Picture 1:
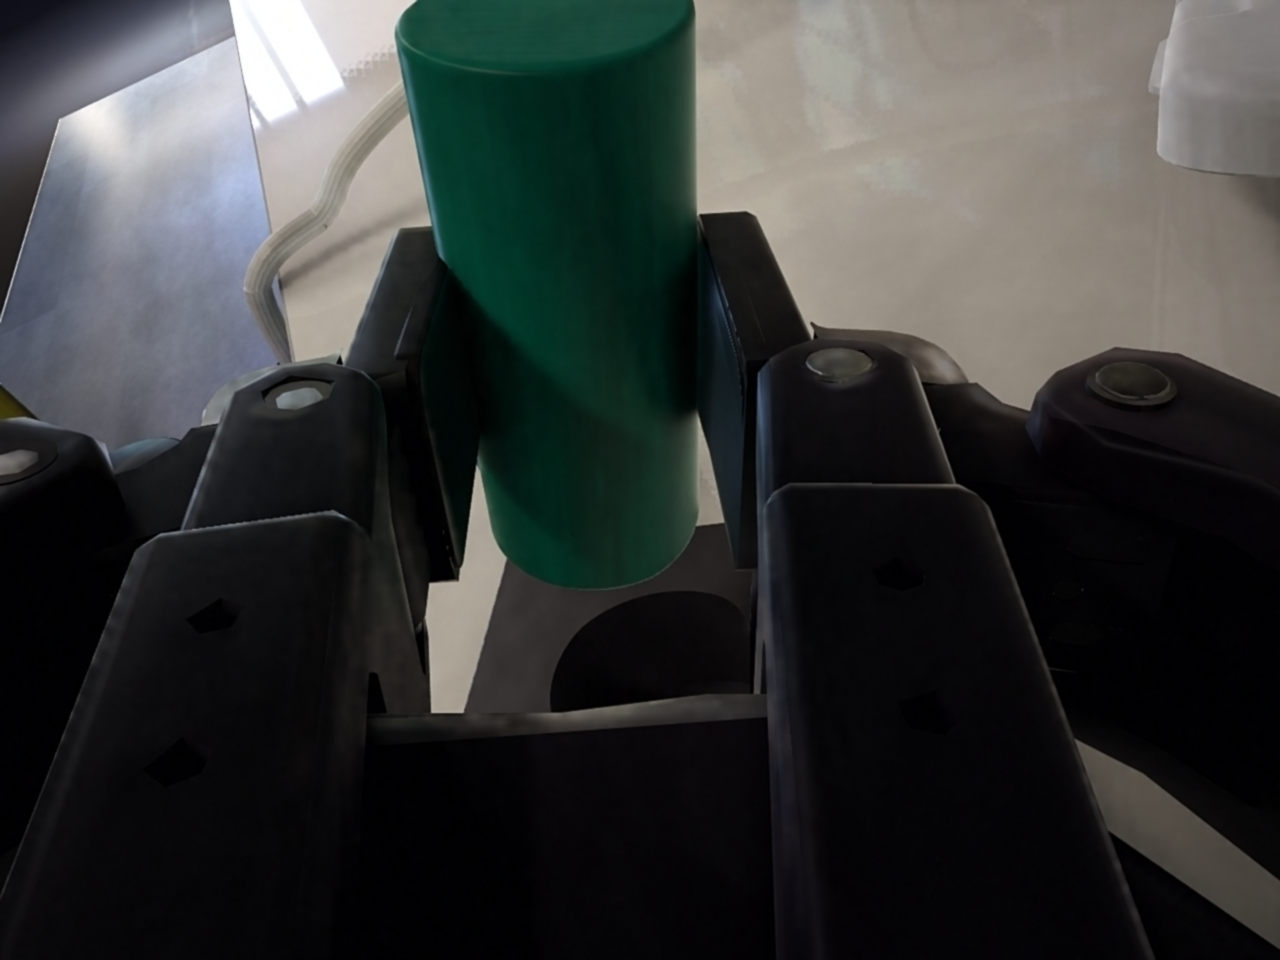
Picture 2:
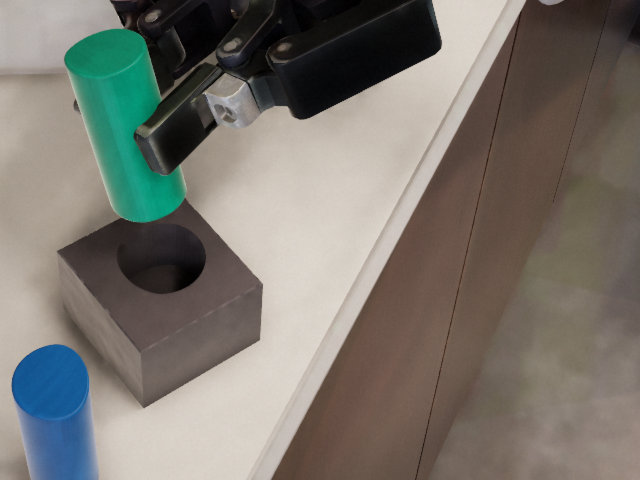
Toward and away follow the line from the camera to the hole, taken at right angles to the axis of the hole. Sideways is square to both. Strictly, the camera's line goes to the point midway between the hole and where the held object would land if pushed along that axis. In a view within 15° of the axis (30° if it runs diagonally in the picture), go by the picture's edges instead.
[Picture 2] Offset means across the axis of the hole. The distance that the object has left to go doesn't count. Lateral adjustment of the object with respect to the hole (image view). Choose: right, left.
Right
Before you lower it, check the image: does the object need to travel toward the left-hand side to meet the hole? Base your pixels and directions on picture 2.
No
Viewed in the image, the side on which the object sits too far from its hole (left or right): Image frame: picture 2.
Left
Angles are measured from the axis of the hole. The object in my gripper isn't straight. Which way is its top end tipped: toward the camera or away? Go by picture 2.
Away from the camera.
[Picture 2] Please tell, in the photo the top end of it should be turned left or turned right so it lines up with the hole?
right
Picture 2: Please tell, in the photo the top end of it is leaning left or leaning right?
left
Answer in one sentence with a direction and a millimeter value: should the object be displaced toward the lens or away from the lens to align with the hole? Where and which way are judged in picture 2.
It should be displaced 1.1 mm toward the lens.
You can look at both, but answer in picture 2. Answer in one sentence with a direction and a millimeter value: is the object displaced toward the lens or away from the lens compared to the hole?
It is displaced 1.1 mm away from the lens.
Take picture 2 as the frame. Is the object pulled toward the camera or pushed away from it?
pushed
